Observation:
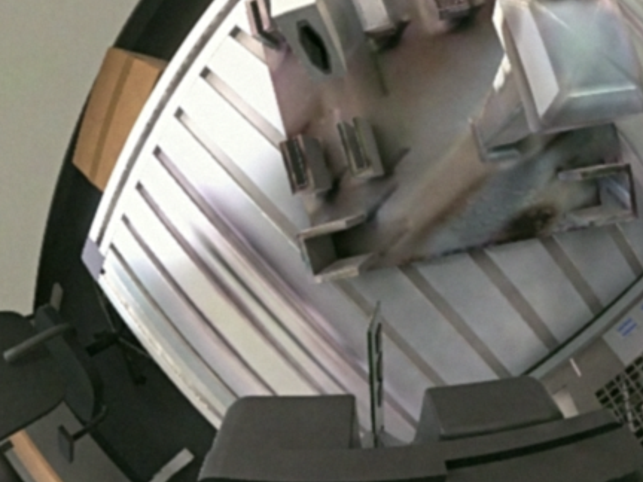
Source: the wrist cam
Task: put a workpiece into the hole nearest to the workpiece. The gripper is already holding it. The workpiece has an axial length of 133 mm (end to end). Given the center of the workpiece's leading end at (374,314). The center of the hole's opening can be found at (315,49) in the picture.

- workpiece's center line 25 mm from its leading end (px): (376,366)
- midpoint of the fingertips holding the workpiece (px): (374,436)
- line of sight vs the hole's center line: 46 degrees
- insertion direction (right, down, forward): [-0.15, -0.98, 0.11]
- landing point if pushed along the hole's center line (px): (329,57)
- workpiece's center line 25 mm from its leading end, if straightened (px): (383,374)
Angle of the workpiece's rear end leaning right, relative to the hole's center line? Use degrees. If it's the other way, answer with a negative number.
-5
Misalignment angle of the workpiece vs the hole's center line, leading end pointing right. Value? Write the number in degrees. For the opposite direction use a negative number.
5
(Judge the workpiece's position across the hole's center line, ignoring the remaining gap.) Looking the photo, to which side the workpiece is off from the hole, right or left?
Right
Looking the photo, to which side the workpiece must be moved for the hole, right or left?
Left
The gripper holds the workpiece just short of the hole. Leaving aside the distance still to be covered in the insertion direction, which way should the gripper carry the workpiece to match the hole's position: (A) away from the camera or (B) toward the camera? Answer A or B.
B
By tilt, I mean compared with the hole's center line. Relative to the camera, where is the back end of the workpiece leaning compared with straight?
Away from the camera
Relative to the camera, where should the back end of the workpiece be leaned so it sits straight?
Toward the camera
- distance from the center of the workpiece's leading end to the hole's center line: 10 mm
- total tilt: 23 degrees
